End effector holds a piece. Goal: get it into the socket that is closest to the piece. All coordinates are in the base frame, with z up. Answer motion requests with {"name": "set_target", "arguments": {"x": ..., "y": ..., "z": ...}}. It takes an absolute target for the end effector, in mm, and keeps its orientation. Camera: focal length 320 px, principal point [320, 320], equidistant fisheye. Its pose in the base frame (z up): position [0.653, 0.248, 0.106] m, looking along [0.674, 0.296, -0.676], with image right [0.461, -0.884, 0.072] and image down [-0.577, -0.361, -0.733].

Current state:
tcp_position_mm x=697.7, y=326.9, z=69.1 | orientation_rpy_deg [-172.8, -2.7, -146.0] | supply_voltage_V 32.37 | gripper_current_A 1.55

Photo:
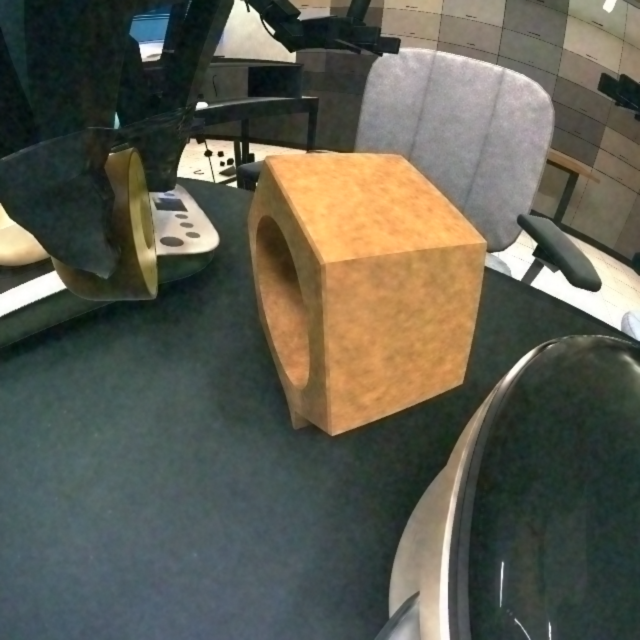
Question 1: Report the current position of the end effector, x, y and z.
x=697.7, y=326.9, z=69.1
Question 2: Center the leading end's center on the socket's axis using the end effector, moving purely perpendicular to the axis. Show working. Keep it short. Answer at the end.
Now at x=697.7, y=326.9, z=69.1
Move by x=-14.2, y=-16.9, z=-21.3
x: 697.7 - 14.2 = 683.5
y: 326.9 - 16.9 = 310.0
z: 69.1 - 21.3 = 47.8
Answer: {"name": "set_target", "arguments": {"x": 683.5, "y": 310.0, "z": 47.8}}
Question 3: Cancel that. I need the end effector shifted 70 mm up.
{"name": "set_target", "arguments": {"x": 697.7, "y": 326.9, "z": 139.1}}
